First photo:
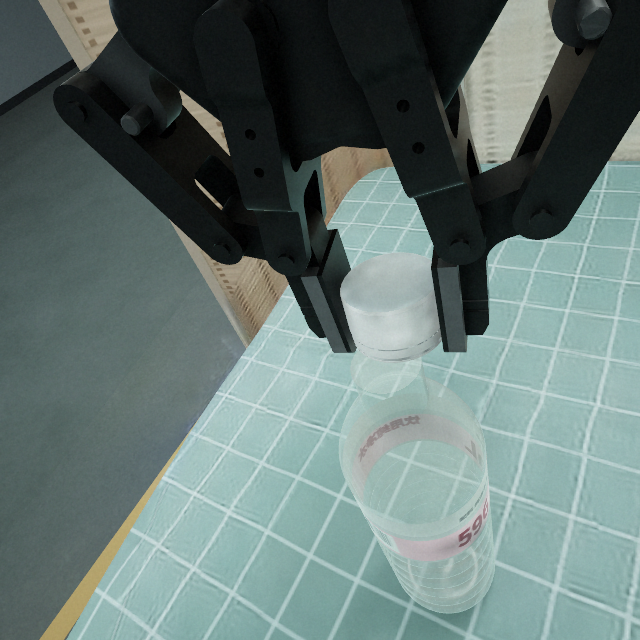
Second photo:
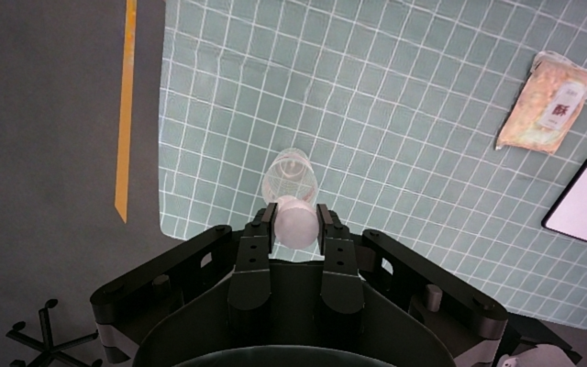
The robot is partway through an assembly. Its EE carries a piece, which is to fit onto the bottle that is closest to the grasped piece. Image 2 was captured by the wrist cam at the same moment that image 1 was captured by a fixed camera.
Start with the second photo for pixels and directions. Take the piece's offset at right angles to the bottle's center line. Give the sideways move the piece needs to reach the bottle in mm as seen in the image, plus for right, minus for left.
-8.0 mm
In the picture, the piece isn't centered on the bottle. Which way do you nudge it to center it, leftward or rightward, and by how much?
Leftward, 8.0 mm
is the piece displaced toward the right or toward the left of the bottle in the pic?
toward the right
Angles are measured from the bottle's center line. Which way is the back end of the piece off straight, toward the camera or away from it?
Toward the camera, by 6°.
